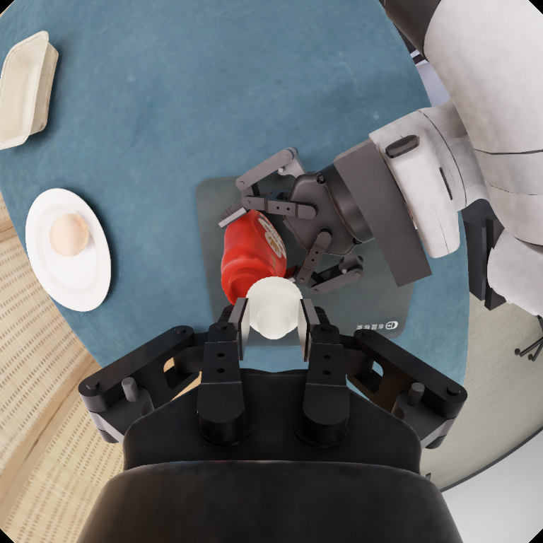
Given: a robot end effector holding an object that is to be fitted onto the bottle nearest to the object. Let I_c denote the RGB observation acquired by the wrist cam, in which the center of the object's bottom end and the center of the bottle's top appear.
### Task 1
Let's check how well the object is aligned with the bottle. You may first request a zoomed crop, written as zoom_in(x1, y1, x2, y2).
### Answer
zoom_in(210, 230, 360, 380)
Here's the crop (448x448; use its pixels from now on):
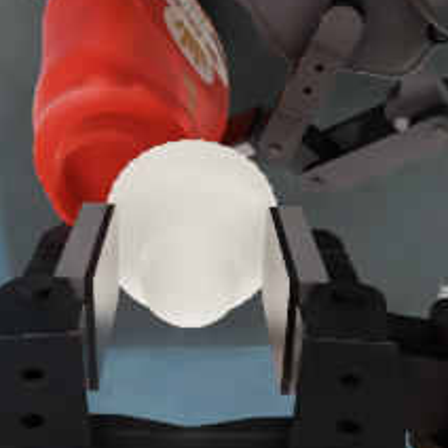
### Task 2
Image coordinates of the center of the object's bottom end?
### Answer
[191, 217]
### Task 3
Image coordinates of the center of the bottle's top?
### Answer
[110, 189]
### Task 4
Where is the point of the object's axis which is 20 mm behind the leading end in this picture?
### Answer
[190, 265]
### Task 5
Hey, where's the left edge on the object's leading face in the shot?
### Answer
[106, 207]
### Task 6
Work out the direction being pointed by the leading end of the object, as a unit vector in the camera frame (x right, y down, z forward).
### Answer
[0.02, -0.39, 0.92]
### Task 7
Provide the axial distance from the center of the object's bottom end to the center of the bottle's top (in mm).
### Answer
9
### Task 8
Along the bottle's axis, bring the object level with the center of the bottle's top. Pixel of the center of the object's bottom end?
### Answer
[192, 197]
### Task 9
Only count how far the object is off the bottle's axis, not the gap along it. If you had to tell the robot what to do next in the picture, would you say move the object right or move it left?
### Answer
I'd say move it left.
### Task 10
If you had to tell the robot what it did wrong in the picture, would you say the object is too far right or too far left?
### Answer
I'd say it's too far right.
